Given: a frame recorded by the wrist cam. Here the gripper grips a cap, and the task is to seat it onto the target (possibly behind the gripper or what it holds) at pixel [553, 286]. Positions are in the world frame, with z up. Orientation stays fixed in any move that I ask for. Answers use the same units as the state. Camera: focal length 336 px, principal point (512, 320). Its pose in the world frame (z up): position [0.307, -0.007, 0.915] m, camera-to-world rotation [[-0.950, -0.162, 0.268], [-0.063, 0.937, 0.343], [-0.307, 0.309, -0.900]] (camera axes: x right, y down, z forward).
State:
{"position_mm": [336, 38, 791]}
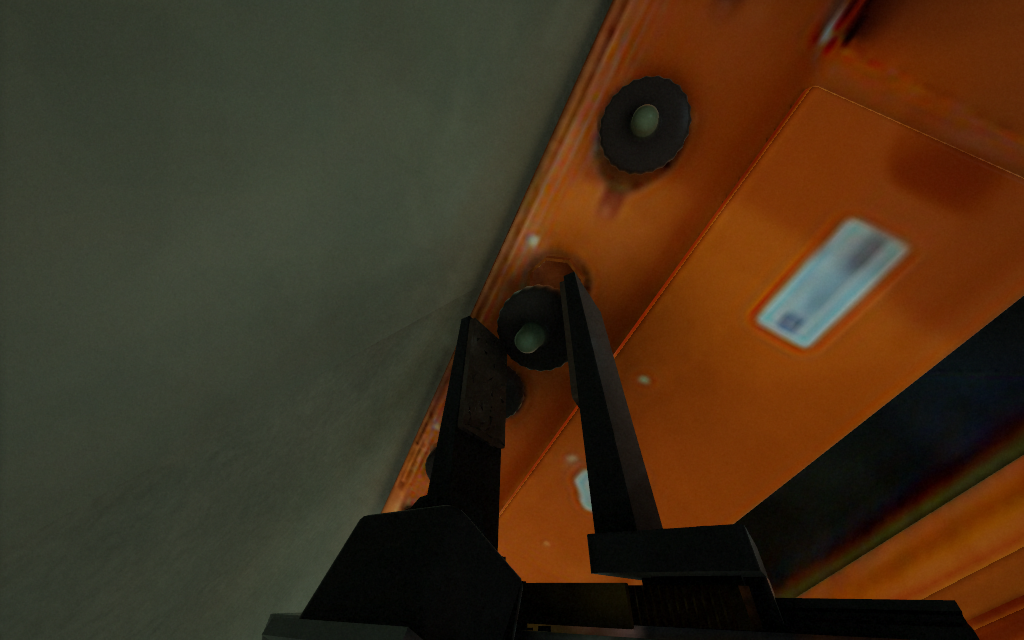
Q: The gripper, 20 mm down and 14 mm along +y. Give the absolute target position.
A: [336, 52, 771]
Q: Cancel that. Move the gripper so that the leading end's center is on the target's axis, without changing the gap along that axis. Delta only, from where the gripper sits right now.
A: [3, -9, 0]
